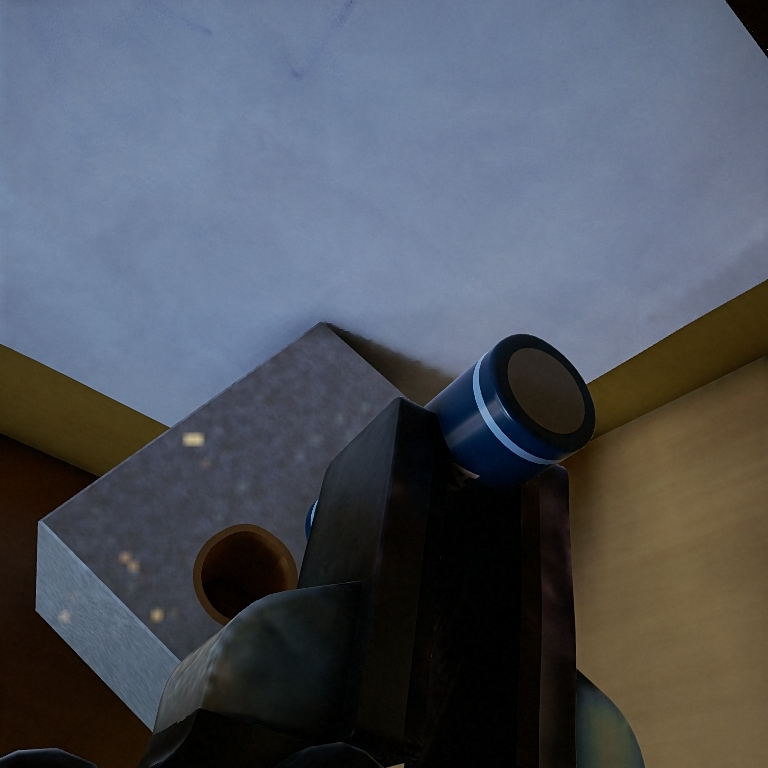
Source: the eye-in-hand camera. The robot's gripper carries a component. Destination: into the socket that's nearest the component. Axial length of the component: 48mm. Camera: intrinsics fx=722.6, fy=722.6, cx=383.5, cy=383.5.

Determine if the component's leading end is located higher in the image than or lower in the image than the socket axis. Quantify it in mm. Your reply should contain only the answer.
4.6 mm lower

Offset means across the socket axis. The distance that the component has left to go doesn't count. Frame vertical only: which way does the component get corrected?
Toward the top

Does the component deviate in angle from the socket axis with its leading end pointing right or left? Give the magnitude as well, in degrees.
8° left

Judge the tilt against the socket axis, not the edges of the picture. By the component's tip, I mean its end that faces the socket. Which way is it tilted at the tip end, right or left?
left

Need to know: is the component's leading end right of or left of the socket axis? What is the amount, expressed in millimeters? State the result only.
8.3 mm right

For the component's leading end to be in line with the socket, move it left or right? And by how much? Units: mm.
8.3 mm left

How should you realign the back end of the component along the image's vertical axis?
Tilt it up

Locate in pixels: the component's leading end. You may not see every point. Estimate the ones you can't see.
(342, 535)

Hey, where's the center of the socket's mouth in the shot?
(247, 575)

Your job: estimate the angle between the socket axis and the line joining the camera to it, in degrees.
24

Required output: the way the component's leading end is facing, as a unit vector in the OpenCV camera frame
[-0.49, 0.49, 0.72]

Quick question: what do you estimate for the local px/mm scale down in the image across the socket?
5.1

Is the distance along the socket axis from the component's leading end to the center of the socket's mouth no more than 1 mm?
No

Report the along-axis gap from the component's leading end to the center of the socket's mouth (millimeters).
32.0

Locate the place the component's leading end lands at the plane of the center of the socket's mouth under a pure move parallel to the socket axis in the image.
(287, 605)
